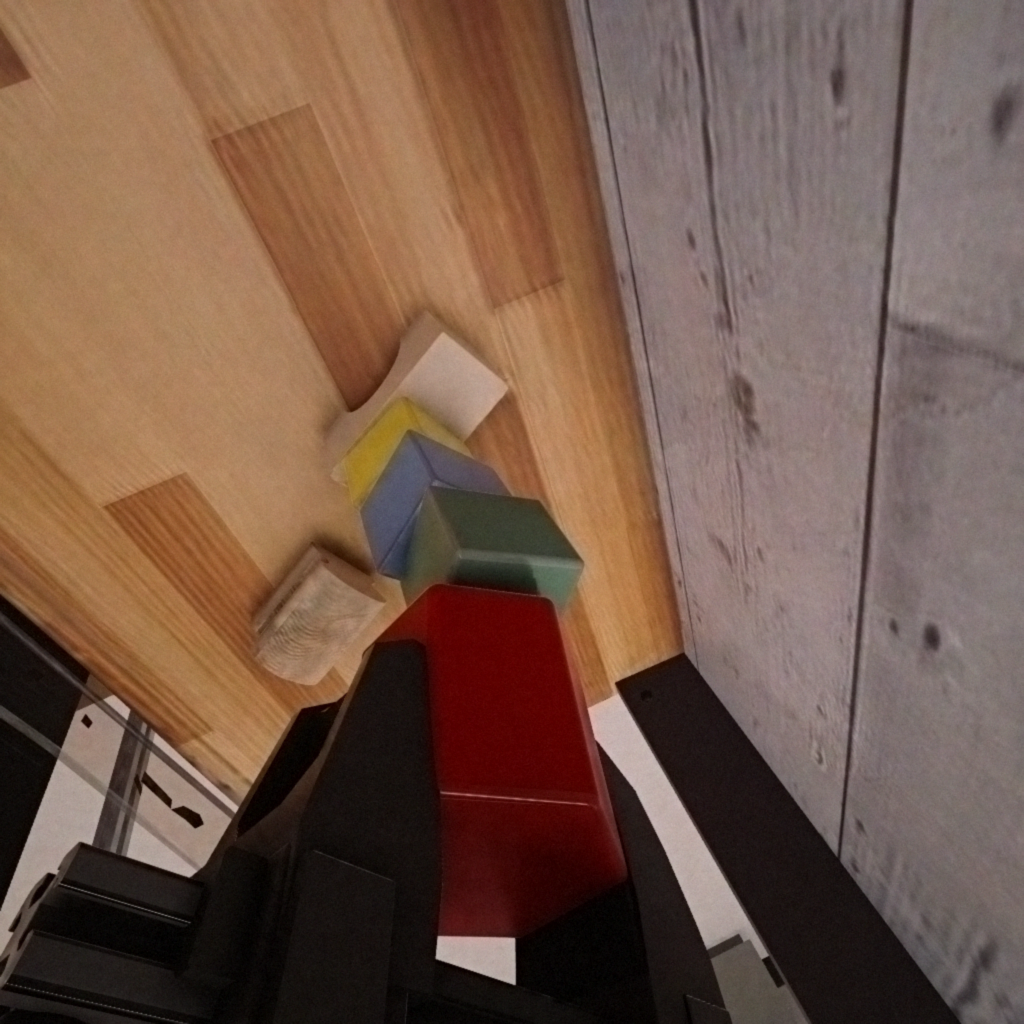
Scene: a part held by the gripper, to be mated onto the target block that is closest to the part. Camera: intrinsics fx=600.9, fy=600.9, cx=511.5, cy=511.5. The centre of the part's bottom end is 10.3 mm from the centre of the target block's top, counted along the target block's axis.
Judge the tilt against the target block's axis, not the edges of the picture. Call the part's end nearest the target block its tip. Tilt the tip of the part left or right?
Left
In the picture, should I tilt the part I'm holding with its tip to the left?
Yes
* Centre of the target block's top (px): (504, 615)
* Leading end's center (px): (474, 662)
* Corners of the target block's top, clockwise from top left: (456, 552), (589, 565), (544, 667), (419, 664)
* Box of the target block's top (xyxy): [419, 552, 589, 667]
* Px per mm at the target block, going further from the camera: 3.4
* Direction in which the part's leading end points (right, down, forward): [-0.07, -0.54, 0.84]
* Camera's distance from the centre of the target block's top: 12.9 cm
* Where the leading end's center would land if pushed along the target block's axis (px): (462, 626)
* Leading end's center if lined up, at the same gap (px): (519, 649)
